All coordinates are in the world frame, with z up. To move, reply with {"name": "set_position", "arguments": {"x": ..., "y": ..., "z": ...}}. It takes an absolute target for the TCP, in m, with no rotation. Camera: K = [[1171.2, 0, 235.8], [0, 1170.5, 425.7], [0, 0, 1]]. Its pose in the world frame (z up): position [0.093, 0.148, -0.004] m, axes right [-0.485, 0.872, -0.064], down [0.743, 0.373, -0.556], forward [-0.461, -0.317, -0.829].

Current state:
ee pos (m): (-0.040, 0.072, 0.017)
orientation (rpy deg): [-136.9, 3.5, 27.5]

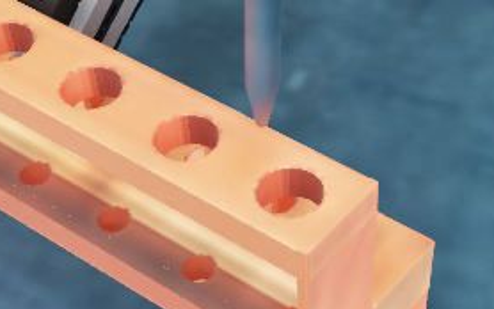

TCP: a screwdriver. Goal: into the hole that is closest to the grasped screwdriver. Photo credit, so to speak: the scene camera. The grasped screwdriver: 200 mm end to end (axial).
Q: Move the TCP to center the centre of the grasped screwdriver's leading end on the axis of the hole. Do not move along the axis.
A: {"name": "set_position", "arguments": {"x": -0.042, "y": 0.076, "z": 0.017}}
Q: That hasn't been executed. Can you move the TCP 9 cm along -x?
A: {"name": "set_position", "arguments": {"x": -0.130, "y": 0.072, "z": 0.017}}
